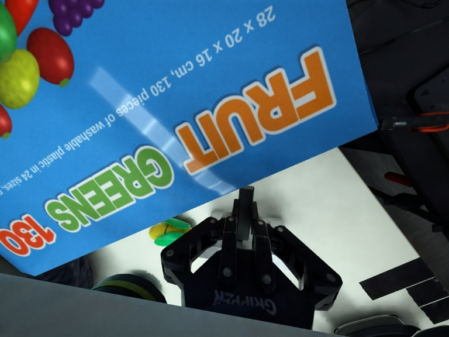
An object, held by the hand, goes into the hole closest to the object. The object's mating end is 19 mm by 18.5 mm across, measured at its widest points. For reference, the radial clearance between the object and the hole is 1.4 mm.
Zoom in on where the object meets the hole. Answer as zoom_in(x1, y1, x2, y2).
zoom_in(200, 190, 300, 290)
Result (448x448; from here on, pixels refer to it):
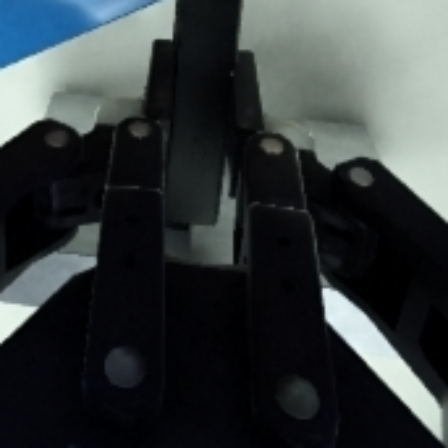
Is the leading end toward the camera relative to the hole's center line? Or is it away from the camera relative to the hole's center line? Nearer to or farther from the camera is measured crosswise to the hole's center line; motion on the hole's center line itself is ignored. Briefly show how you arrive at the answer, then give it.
Leading end at (187, 205), hole at (157, 222)
Gap along the axis ≈ 10.0 mm
Pushed straight in, it lands at (184, 233)
Its miss has a component of 6.5 px toward the camera
Scale that way ≈ 2.33 px/mm
Offset = 6.5 / 2.33 = 2.8 mm
Answer: Toward
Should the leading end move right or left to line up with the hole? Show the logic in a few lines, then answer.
Leading end at (187, 205), hole at (157, 222)
Gap along the axis ≈ 10.0 mm
Pushed straight in, it lands at (184, 233)
Its miss has a component of 28.5 px right
Scale that way ≈ 3.33 px/mm
Offset = 28.5 / 3.33 = 8.6 mm
Answer: Left
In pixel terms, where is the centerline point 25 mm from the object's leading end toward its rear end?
(195, 128)
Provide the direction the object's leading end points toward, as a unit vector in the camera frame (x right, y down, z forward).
[-0.07, 0.98, 0.19]
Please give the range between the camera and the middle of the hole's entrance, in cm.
22.8 cm
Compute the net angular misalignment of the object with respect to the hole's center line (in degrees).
3 degrees
